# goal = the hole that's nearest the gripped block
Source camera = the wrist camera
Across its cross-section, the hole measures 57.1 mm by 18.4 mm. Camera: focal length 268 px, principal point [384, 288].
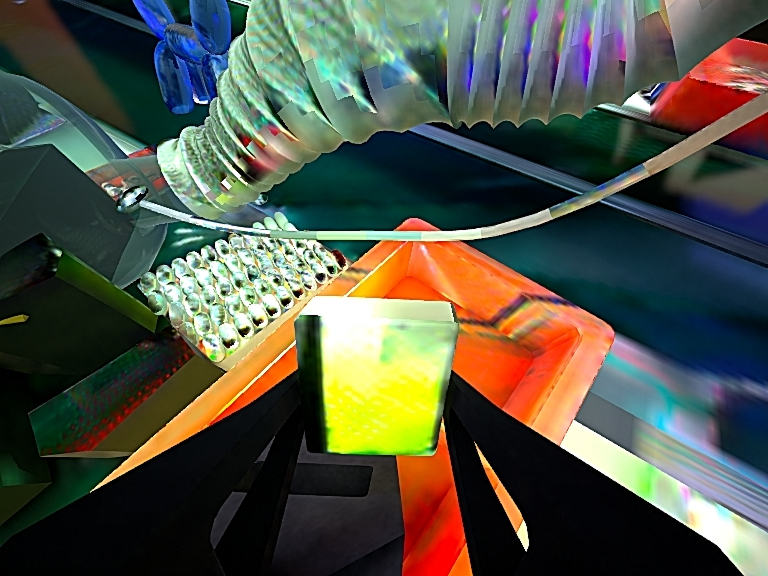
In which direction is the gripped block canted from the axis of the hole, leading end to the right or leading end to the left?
right
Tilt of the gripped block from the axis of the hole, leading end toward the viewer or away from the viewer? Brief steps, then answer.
If it were straight, the gripped block would be seen about 59° from end-on
It's seen about 37° from end-on
Its back end leans 59 - 37 = 22° toward the viewer, so its leading end points away from the viewer
Answer: away
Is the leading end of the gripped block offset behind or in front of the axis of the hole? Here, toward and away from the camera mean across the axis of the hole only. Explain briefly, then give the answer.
Leading end at [374, 437], hole at [307, 477]
Gap along the axis ≈ 20.1 mm
Pushed straight in, it lands at [371, 482]
Its miss has a component of 5.8 px toward the viewer
Scale that way ≈ 1.73 px/mm
Offset = 5.8 / 1.73 = 3.4 mm
Answer: in front
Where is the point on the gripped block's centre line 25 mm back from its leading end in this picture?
[377, 394]
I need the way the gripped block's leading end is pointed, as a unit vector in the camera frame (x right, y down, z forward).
[-0.06, 0.91, 0.40]
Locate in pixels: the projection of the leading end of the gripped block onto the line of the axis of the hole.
[310, 433]
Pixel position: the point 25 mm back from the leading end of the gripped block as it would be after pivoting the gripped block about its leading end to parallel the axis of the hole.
[378, 381]
